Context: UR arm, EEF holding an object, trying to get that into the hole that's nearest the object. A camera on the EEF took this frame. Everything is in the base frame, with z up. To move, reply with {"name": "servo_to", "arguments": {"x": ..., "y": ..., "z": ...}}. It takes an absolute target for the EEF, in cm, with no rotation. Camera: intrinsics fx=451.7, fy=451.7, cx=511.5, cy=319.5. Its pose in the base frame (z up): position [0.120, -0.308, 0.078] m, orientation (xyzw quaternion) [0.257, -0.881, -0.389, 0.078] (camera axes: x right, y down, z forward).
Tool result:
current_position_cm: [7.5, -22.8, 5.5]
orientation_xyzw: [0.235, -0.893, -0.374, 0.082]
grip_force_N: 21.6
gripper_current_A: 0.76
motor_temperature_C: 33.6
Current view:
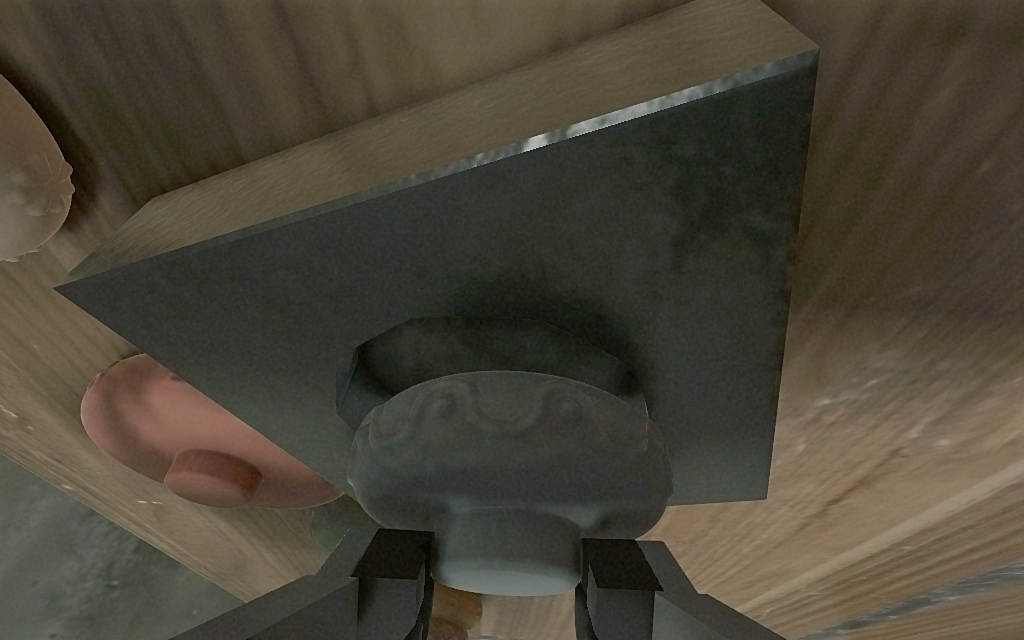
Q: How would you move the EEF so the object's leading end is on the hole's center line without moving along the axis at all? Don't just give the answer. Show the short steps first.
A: Now at [7.5, -22.8, 5.5]
Move by [0.5, 0.2, 0.0]
x: 7.5 + 0.5 = 8.0
y: -22.8 + 0.2 = -22.6
z: 5.5 + 0.0 = 5.5
Answer: {"name": "servo_to", "arguments": {"x": 8.0, "y": -22.6, "z": 5.5}}

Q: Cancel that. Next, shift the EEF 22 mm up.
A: {"name": "servo_to", "arguments": {"x": 7.5, "y": -22.8, "z": 7.7}}

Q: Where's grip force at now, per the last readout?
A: 21.6 N
